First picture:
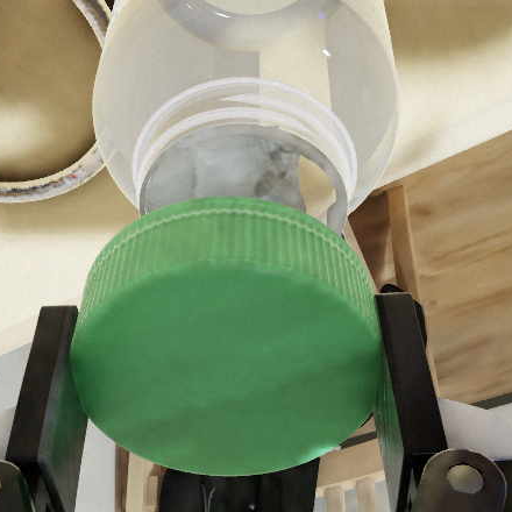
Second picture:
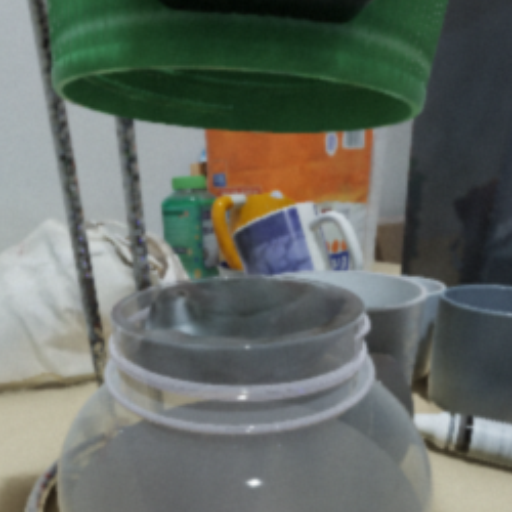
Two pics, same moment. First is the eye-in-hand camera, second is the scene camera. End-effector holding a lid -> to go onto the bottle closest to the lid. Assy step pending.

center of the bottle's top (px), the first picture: (242, 212)
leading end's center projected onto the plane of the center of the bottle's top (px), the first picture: (232, 209)
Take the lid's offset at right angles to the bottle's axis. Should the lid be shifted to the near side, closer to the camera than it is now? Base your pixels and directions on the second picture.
Yes
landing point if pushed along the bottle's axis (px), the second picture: (237, 297)
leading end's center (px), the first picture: (227, 317)
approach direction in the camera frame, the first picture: [0.03, -0.77, 0.64]
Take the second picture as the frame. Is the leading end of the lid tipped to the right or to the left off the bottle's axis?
left
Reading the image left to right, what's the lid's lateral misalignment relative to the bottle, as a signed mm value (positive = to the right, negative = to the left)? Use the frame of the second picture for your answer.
+1 mm
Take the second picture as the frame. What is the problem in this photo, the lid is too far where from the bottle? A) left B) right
B
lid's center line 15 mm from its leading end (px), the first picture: (226, 370)
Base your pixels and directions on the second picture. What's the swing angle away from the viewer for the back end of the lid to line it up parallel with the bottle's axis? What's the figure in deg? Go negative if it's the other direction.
1
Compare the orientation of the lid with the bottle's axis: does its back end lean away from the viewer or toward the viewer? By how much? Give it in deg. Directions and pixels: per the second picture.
toward, 1°
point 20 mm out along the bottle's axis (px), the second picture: (231, 192)
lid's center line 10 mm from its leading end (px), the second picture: (239, 40)
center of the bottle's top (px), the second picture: (234, 300)
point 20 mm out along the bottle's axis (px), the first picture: (241, 274)
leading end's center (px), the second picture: (234, 111)
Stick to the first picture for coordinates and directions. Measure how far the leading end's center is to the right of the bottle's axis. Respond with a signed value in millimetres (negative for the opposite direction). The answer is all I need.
-2
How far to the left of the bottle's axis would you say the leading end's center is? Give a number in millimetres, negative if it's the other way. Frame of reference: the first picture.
2
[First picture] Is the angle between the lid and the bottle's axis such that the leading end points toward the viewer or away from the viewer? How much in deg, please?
away, 6°
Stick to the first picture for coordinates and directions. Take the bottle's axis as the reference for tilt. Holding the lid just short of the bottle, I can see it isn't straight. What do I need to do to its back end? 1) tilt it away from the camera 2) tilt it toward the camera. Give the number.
1
